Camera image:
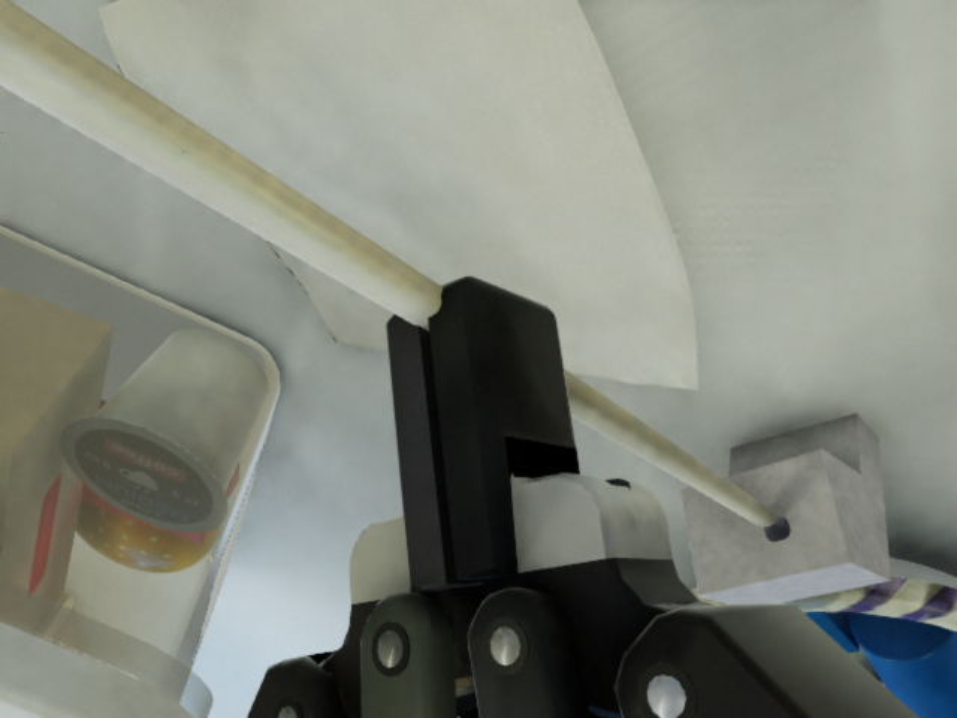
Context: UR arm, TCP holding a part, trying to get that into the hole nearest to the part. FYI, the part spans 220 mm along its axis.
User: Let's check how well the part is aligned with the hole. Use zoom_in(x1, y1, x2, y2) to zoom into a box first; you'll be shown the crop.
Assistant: zoom_in(680, 440, 830, 590)
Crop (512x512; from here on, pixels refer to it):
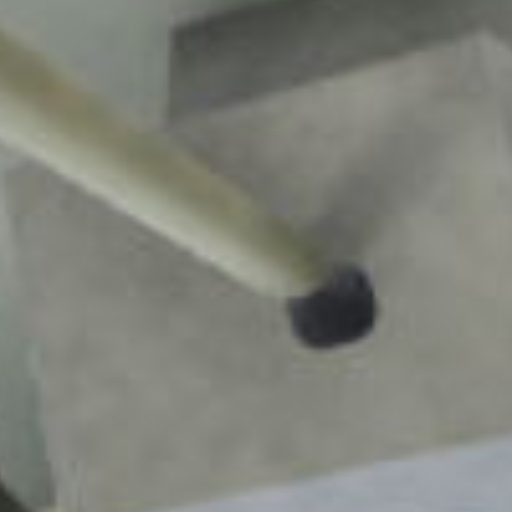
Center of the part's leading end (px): (300, 275)
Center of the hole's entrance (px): (331, 306)
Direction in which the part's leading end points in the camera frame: [0.62, 0.37, 0.70]
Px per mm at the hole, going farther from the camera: 15.1

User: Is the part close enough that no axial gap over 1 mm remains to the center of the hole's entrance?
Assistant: Yes
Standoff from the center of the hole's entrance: 0.3 mm
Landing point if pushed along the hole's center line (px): (302, 275)
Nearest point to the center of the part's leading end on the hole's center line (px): (329, 305)

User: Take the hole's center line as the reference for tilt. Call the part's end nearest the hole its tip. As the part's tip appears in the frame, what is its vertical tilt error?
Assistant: Tip tilted down

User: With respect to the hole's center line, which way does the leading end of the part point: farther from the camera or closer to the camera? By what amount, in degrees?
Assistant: Farther, 1 deg

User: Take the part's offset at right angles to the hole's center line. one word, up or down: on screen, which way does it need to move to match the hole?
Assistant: down

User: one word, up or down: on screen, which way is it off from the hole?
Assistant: up

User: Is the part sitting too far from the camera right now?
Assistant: Yes

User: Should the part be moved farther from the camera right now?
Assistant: No
